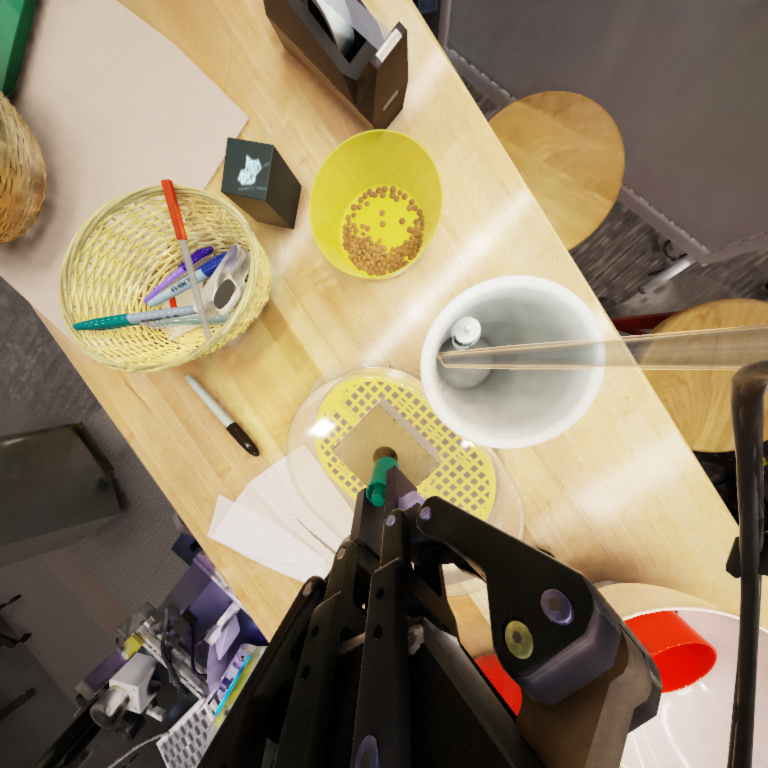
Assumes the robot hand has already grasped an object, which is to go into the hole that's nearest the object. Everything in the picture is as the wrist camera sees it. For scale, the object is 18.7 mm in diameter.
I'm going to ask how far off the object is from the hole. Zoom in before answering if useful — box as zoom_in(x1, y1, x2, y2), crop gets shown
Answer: zoom_in(340, 420, 440, 520)
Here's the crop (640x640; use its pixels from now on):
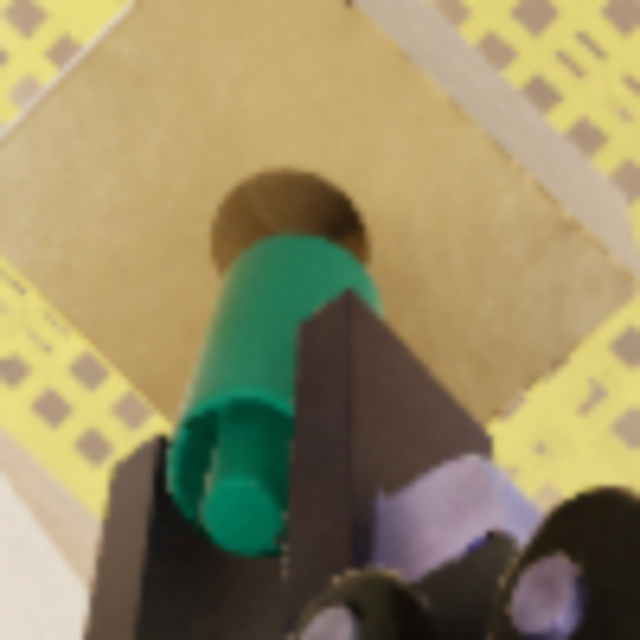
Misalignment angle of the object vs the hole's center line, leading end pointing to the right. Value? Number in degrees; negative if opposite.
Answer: 0
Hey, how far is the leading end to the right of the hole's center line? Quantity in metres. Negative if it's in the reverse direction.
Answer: 0.0034
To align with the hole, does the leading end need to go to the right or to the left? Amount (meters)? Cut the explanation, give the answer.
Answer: left, 0.0034 m
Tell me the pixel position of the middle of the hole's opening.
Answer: (289, 245)
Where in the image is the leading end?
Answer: (299, 313)
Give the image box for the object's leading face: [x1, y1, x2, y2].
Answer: [217, 234, 383, 391]
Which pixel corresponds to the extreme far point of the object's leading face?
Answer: (278, 387)
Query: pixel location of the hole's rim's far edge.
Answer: (268, 317)
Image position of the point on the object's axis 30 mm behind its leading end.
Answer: (254, 477)
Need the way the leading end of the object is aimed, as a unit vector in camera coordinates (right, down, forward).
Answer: [0.15, -0.13, 0.98]
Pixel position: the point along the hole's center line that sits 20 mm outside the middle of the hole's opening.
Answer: (263, 327)
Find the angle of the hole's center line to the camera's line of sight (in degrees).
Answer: 26 degrees
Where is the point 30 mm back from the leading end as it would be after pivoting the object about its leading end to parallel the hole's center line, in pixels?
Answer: (256, 474)
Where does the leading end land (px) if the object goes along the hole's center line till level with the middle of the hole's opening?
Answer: (316, 250)
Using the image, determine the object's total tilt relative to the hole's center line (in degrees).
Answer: 1 degree
